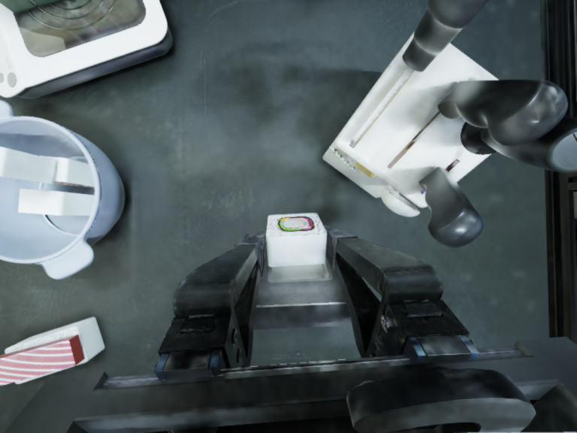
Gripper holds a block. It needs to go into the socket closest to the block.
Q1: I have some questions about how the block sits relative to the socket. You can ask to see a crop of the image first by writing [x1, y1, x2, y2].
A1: [240, 210, 350, 320]
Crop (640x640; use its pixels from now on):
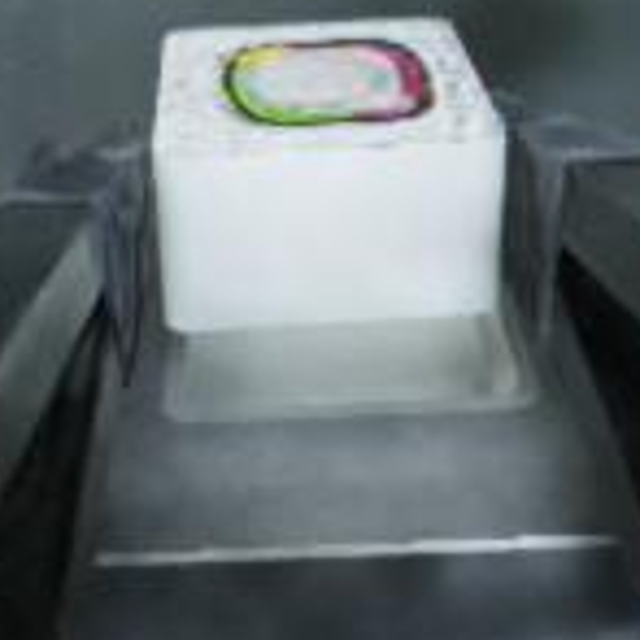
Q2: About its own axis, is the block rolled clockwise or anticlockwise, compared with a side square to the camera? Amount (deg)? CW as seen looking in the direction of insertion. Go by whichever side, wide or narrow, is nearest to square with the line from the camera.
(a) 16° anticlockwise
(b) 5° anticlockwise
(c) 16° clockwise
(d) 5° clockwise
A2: b
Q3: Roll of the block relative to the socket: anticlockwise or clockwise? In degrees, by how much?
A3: anticlockwise, 2°
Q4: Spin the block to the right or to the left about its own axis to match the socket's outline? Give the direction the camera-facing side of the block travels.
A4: left
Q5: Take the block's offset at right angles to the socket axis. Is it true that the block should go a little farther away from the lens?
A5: Yes
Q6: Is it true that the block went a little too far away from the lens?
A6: No
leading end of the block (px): (320,237)
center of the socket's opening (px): (341,299)
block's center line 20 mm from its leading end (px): (318,91)
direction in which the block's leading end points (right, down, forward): [0.02, 0.92, 0.39]
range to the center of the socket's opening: 16.1 cm
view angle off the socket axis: 54°
